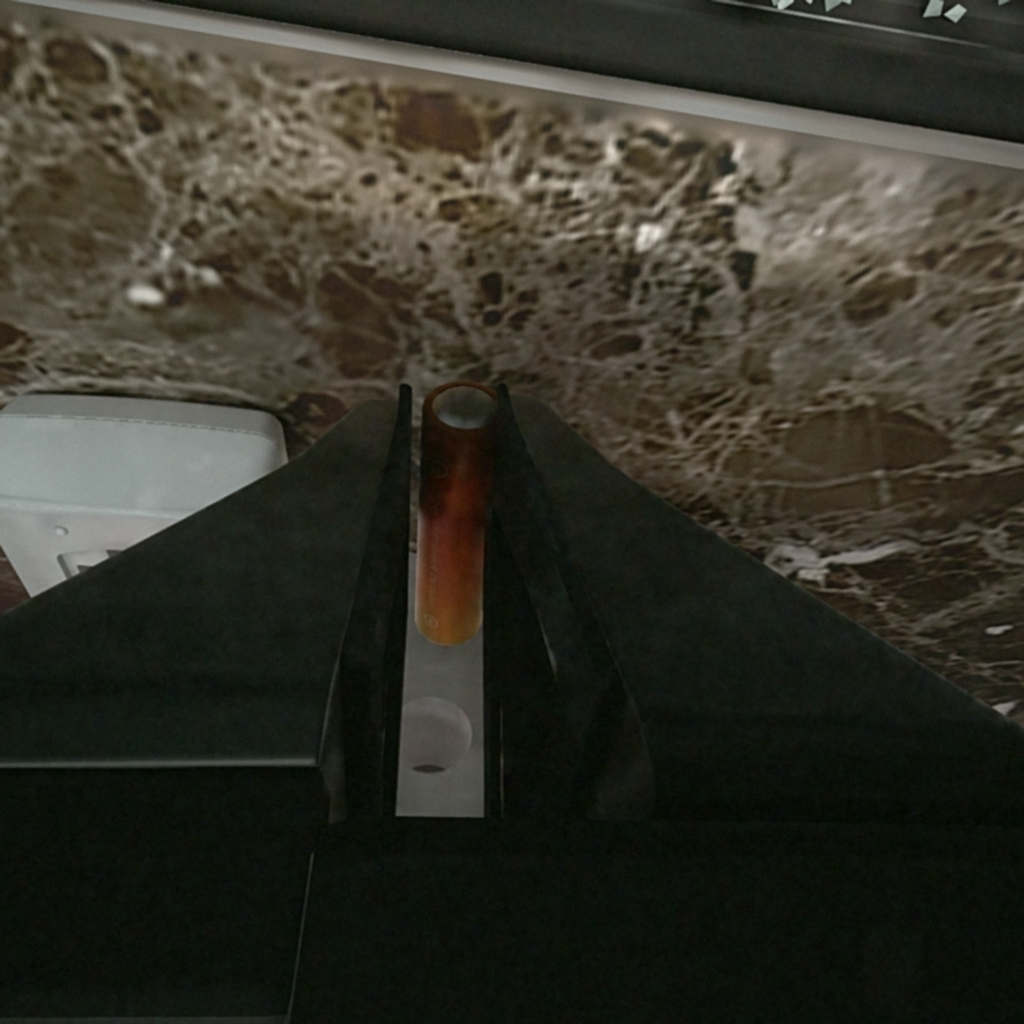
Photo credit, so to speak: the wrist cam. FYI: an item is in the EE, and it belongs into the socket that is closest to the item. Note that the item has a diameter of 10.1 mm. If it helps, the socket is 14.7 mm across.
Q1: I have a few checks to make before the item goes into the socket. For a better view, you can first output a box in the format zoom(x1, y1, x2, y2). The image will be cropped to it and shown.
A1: zoom(110, 370, 580, 840)
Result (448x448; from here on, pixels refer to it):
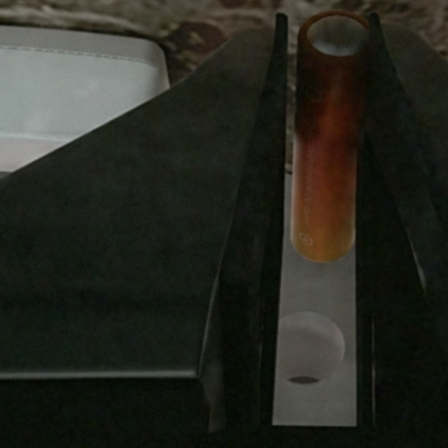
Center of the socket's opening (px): [304, 346]
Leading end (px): [322, 241]
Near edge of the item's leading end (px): [321, 267]
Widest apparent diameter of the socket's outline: 80 px
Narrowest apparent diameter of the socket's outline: 72 px
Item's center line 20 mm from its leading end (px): [328, 160]
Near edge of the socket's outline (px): [302, 384]
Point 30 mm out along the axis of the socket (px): [308, 253]
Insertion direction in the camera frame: [-0.09, 0.67, 0.73]
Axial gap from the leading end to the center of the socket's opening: 30 mm
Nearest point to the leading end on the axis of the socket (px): [308, 253]
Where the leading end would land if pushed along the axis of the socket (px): [316, 335]
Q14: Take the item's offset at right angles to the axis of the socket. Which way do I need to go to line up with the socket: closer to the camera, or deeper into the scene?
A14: Closer to the camera.
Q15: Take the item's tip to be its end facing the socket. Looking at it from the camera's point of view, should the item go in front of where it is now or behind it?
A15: front
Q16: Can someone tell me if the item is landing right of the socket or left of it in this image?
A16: It's landing right of it.
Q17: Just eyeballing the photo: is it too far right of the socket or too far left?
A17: It's too far right.
